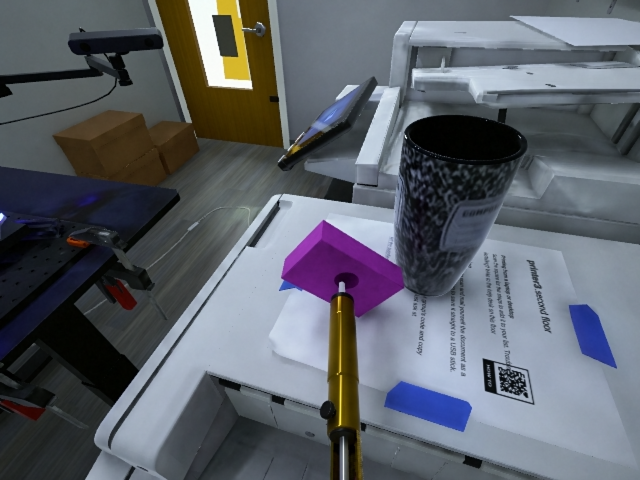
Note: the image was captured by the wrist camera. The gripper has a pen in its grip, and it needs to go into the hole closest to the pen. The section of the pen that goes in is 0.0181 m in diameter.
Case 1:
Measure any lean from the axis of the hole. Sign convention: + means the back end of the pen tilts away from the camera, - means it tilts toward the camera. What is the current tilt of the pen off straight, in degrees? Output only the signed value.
-9

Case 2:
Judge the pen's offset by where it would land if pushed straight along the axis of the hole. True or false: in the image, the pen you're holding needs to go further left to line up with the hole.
False

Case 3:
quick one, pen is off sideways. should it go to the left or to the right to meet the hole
to the right
